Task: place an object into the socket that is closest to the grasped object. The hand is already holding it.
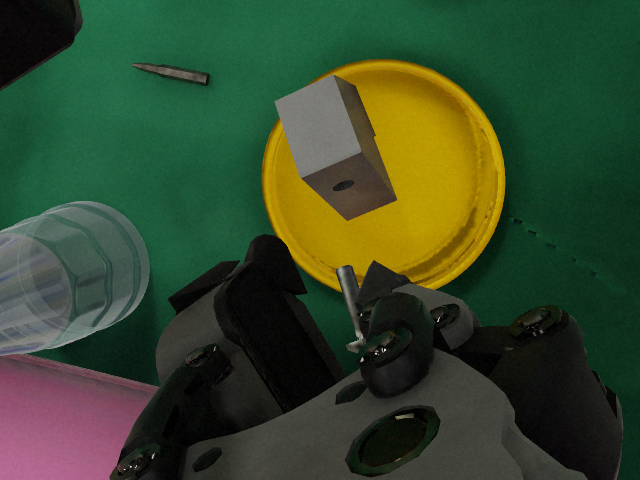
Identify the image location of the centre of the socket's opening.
(343, 185)

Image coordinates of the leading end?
(343, 267)

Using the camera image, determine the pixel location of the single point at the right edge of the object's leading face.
(351, 264)

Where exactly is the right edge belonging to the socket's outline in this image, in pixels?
(354, 181)

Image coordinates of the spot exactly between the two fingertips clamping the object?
(354, 307)

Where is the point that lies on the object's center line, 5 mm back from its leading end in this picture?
(349, 284)

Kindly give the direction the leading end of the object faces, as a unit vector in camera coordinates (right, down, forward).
[-0.31, -0.93, 0.19]

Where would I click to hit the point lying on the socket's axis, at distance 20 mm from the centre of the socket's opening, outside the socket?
(366, 250)

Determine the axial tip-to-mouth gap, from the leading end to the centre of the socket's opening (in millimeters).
23.1 mm

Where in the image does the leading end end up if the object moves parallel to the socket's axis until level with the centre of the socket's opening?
(317, 191)

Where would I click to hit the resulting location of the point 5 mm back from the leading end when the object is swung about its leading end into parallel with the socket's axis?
(349, 284)

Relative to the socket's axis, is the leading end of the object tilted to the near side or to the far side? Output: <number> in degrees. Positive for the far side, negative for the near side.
-7

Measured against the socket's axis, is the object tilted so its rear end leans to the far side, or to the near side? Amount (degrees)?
Far side, 7°

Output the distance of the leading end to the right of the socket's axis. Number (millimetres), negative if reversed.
-7.4

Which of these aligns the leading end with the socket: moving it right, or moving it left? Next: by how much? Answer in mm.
Right, 7.4 mm

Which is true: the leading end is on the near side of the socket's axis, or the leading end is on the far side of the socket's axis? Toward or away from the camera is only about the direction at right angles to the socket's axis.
Near side
